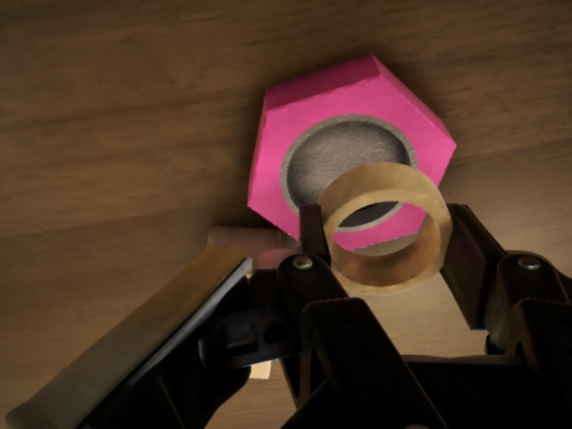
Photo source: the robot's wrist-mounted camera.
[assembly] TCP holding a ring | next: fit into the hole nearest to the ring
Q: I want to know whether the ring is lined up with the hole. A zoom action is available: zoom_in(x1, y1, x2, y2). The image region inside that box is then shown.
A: zoom_in(220, 60, 500, 340)
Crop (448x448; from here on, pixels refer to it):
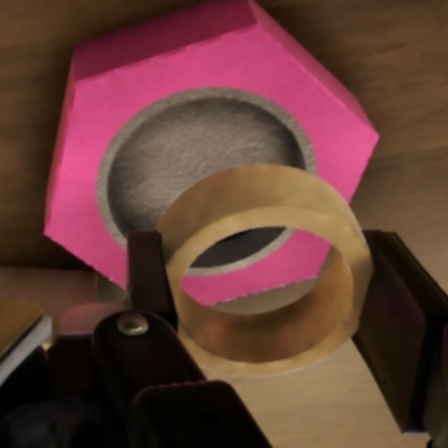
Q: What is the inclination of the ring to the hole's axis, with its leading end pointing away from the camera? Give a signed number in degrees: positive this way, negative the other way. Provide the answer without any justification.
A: 0
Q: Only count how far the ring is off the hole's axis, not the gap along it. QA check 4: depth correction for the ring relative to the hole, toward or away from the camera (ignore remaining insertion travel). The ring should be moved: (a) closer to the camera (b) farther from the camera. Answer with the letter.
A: a
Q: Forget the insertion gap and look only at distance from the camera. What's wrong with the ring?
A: Too far from the camera.
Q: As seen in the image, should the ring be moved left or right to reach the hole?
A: Left
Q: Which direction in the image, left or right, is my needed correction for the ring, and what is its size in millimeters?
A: Left, 6.1 mm
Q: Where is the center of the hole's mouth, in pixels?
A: (206, 188)
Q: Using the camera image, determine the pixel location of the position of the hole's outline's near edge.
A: (183, 101)
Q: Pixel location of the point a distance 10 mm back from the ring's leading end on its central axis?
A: (260, 282)
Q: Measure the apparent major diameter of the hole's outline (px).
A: 201 px
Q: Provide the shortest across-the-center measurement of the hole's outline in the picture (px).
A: 167 px
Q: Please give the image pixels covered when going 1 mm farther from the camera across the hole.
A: 3.9
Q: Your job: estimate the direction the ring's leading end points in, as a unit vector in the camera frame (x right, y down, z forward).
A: [-0.01, -0.59, 0.81]
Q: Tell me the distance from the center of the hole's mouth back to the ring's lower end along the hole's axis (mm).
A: 21.0 mm
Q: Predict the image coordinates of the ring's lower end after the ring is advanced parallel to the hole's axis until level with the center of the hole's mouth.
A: (236, 195)
